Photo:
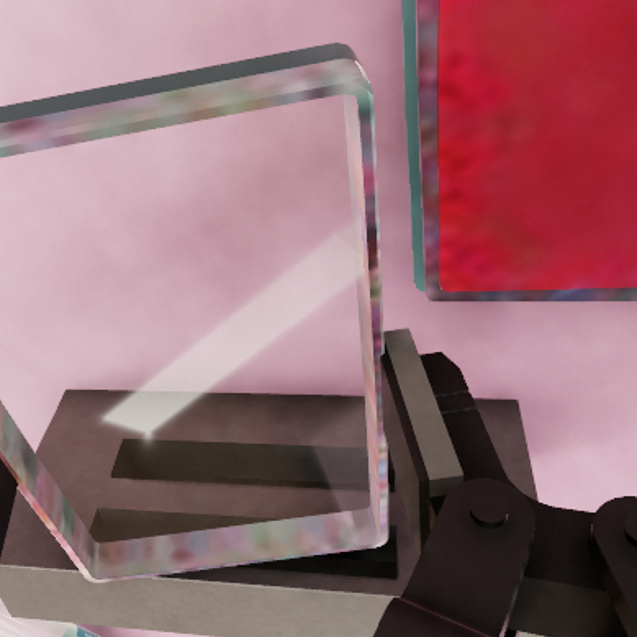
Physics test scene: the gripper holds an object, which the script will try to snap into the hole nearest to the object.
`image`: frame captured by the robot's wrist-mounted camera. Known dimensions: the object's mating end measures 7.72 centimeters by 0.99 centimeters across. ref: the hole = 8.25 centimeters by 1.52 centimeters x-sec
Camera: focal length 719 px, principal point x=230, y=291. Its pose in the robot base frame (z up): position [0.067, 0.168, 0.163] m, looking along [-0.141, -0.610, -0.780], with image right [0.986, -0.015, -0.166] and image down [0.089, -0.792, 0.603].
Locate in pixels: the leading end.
x=235, y=548
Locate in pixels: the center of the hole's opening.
x=236, y=540
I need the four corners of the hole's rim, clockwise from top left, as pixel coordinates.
x=97, y=507, x=397, y=525, x=398, y=579, x=79, y=555
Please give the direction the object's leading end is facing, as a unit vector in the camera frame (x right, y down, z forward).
[0.13, 0.71, 0.69]
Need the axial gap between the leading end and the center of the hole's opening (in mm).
2.1 mm
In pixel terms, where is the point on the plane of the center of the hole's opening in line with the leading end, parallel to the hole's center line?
x=236, y=553
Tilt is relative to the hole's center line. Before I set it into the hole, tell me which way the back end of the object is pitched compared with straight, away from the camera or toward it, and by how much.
Toward the camera by 7°
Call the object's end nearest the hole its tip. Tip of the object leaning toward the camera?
No
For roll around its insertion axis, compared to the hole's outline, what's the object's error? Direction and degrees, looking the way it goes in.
Counterclockwise 12°
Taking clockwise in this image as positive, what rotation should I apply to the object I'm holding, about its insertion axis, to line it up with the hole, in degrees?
+12°
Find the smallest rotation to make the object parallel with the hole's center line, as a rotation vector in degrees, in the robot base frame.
[-7, -1, 1]
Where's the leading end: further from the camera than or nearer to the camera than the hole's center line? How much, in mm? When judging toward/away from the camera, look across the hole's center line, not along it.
nearer, 3.5 mm
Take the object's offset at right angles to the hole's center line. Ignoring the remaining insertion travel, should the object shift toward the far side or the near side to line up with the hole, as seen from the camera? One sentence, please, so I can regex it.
It should shift toward the far side.
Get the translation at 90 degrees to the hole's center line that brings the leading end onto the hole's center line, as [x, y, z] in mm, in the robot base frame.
[-0.5, -0.1, -3.5]
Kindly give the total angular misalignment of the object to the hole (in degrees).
7 degrees
